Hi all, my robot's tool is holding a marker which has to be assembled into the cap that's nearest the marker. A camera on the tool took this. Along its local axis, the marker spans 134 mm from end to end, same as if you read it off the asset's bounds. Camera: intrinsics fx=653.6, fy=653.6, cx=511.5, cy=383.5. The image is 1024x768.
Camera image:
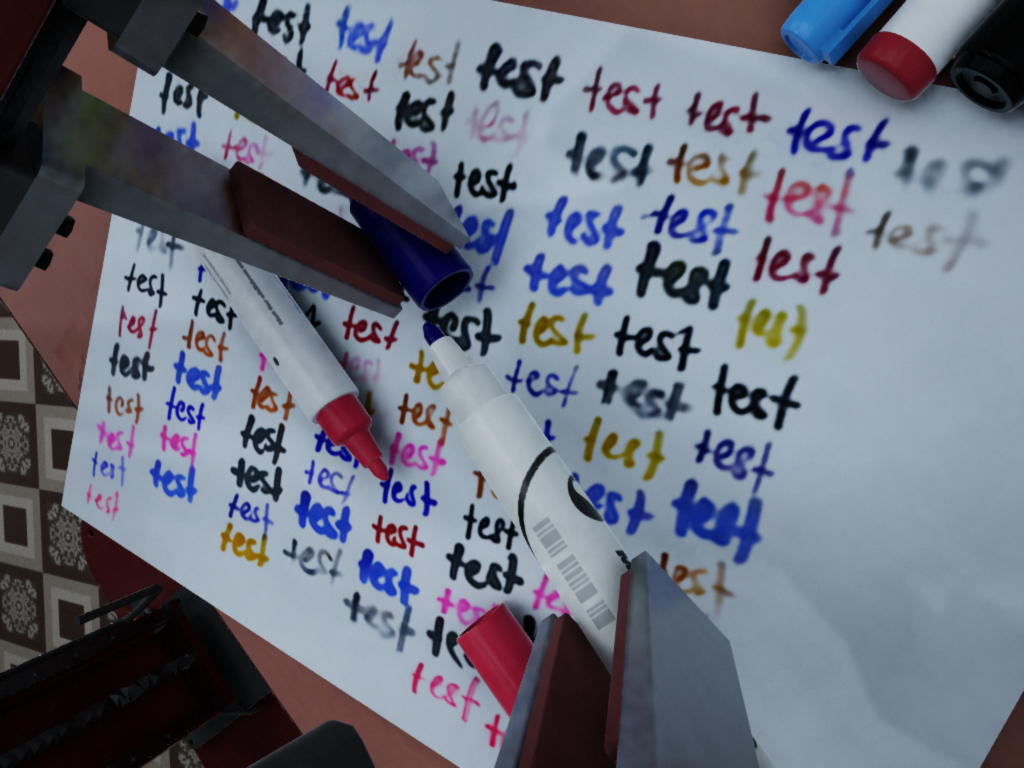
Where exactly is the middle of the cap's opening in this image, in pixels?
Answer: [447, 290]
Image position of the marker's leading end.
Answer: [425, 322]
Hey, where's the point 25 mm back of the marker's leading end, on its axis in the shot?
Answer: [482, 407]
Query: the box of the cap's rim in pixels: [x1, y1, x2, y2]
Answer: [424, 271, 469, 308]
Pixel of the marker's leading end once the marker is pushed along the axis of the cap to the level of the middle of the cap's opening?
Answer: [410, 302]
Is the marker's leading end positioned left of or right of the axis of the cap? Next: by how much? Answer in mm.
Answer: 8.8 mm left
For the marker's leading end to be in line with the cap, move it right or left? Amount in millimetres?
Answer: 8.8 mm right
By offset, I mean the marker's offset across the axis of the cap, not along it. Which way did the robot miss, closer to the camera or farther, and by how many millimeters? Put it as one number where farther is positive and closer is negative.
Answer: -7.4 mm
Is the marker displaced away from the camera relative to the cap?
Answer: No
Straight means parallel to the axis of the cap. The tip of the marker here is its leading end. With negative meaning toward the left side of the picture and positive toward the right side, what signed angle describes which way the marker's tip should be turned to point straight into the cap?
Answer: -2°
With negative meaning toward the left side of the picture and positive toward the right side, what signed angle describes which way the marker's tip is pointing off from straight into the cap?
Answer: +2°
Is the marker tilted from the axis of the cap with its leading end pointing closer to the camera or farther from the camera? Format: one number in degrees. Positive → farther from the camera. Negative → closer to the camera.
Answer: 6
